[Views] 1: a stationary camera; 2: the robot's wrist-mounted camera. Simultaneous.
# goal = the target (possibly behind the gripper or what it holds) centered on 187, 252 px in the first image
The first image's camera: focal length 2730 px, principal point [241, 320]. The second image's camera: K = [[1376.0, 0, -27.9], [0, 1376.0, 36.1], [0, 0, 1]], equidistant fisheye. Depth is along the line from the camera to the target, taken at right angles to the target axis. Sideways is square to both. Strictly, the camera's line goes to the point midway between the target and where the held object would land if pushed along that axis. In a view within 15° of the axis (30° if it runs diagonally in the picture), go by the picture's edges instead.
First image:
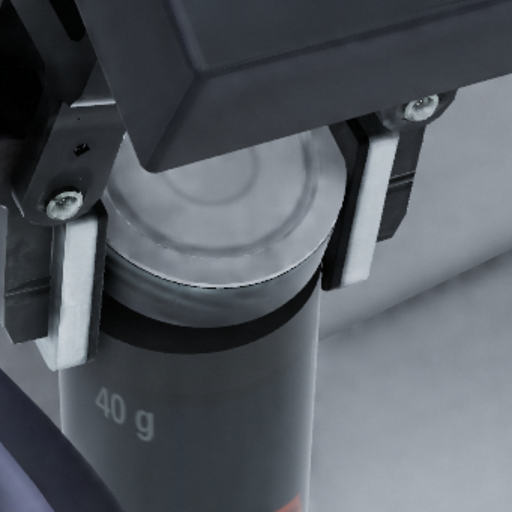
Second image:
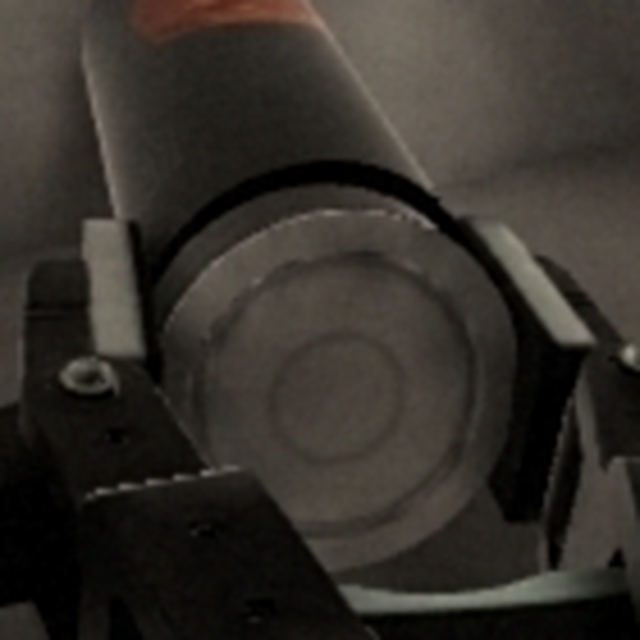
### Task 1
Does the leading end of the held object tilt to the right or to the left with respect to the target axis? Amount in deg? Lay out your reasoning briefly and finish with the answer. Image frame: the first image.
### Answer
Leading end at [195, 205]
10 mm back along its center line: [205, 171]
If it were straight, that would be at [195, 157]
The difference has a component of 9.9 px to the right
At about 6.98 px/mm, that's 9.9 / 6.98 = 1.4 mm
Its tail end leans asin(1.4 / 10) = 8° that way, so its leading end points to the left
=> 8° left

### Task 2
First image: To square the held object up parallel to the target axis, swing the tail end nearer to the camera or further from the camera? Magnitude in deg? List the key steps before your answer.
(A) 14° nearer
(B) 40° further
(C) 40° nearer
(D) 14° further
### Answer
Leading end at [195, 205]
10 mm back along its center line: [205, 171]
If it were straight, that would be at [195, 157]
The difference has a component of 11.7 px nearer to the camera
At about 4.96 px/mm, that's 11.7 / 4.96 = 2.4 mm
Its tail end leans asin(2.4 / 10) = 14° that way, so its leading end points further from the camera
=> D

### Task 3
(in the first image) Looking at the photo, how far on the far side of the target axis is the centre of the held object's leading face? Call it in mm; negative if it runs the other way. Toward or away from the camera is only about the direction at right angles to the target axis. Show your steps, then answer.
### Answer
The first image: leading end at [195, 205], target at [187, 252]
The second image: leading end at [313, 360], target at [310, 313]
Let g be the gap along the axis, d the offset away from the first image's camera, and s the offset to the right in the first image
s ≈ 1.1 mm
In the first image it looks 6.8 mm out along the axis: 0.68 g + 0.73 d = 6.8
In the second image it looks -1.7 mm across the axis (right is positive): -0.75 d - 0.66 s = -1.7
Solving: g = 8.6 mm, d = 1.3 mm
=> +1.3

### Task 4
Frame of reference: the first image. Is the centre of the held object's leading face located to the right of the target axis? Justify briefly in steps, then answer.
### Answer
Leading end at [195, 205], target at [187, 252]
Gap along the axis ≈ 8.6 mm
Pushed straight on, it lands at [194, 245]
Its miss has a component of 7.1 px to the right
Scale that way ≈ 6.74 px/mm
Offset = 7.1 / 6.74 = 1.1 mm
=> yes

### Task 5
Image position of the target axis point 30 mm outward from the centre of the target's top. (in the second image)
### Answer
[374, 474]

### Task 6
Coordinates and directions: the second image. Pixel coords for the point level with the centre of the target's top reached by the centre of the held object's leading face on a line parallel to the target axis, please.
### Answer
[297, 319]

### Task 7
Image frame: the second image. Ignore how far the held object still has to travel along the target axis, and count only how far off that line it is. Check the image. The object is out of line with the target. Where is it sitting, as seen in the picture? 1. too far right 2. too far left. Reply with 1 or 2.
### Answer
2

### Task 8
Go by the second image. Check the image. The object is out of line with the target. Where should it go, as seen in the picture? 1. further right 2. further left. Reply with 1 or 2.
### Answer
1
